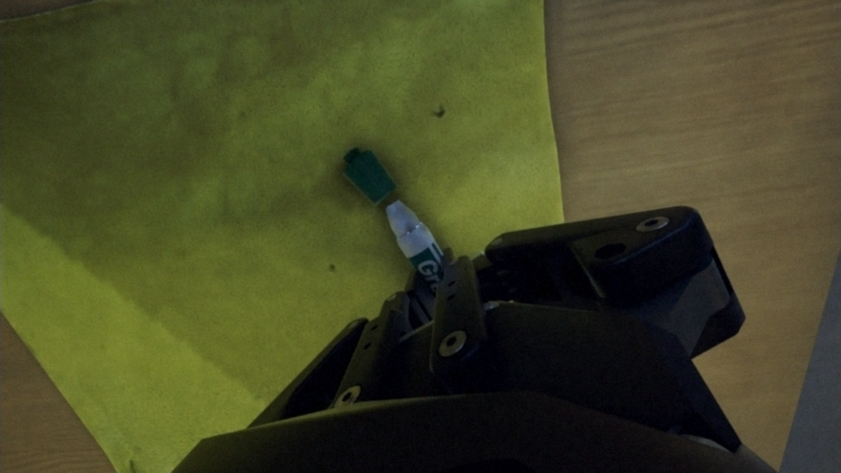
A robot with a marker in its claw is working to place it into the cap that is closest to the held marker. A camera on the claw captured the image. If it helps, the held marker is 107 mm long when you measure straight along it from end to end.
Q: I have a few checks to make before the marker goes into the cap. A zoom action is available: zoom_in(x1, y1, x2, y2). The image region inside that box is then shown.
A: zoom_in(340, 170, 450, 280)
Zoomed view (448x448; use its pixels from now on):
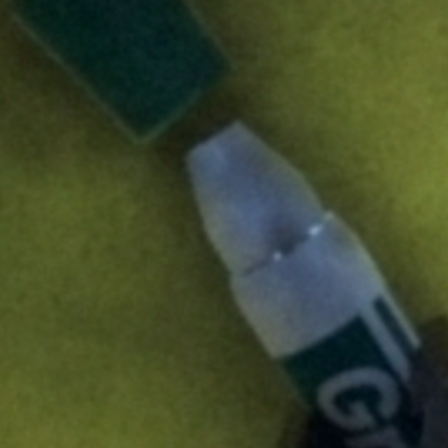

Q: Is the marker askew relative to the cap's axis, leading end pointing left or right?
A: right

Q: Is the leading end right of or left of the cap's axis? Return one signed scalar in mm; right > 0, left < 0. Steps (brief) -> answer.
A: Leading end at (211, 138), cap at (188, 107)
Gap along the axis ≈ 4.7 mm
Pushed straight in, it lands at (187, 109)
Its miss has a component of 2.7 px left
Scale that way ≈ 7.83 px/mm
Offset = 2.7 / 7.83 = 0.3 mm
So: -0.3

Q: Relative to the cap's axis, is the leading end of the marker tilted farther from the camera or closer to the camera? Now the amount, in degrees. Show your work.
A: Leading end at (211, 138)
30 mm back along its center line: (336, 331)
If it were straight, that would be at (358, 313)
The difference has a component of 2.3 px closer to the camera
At about 1.94 px/mm, that's 2.3 / 1.94 = 1.2 mm
Its tail end leans asin(1.2 / 30) = 2° that way, so its leading end points farther from the camera
So: 2° farther
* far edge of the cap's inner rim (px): (188, 106)
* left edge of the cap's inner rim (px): (145, 143)
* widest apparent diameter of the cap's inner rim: 113 px
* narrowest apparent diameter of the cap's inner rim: 2 px
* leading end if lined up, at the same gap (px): (212, 135)
